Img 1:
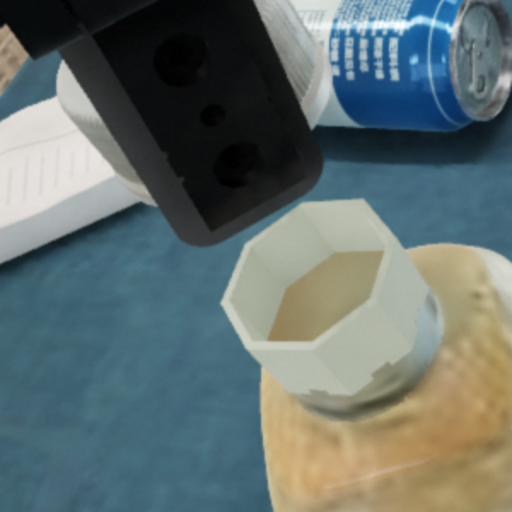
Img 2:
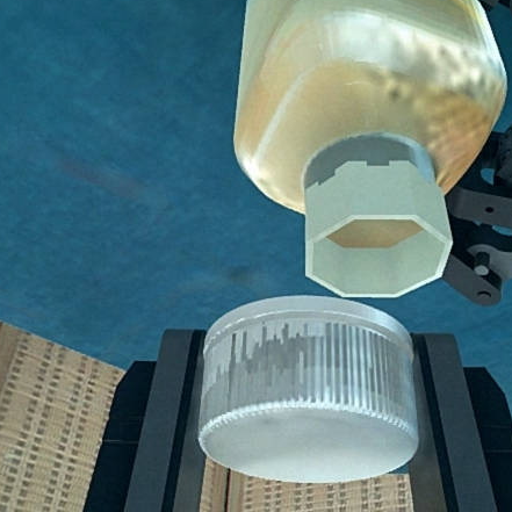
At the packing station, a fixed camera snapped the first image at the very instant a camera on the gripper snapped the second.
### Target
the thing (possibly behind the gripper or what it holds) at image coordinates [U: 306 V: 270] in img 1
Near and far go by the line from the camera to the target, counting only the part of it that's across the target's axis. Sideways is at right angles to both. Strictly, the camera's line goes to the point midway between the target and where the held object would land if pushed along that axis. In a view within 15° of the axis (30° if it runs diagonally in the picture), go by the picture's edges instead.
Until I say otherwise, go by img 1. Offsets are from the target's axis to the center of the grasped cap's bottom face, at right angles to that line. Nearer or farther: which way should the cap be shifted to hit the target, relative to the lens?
Nearer
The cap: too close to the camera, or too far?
Too far
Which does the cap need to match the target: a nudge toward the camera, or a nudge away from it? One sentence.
It needs a nudge toward the camera.
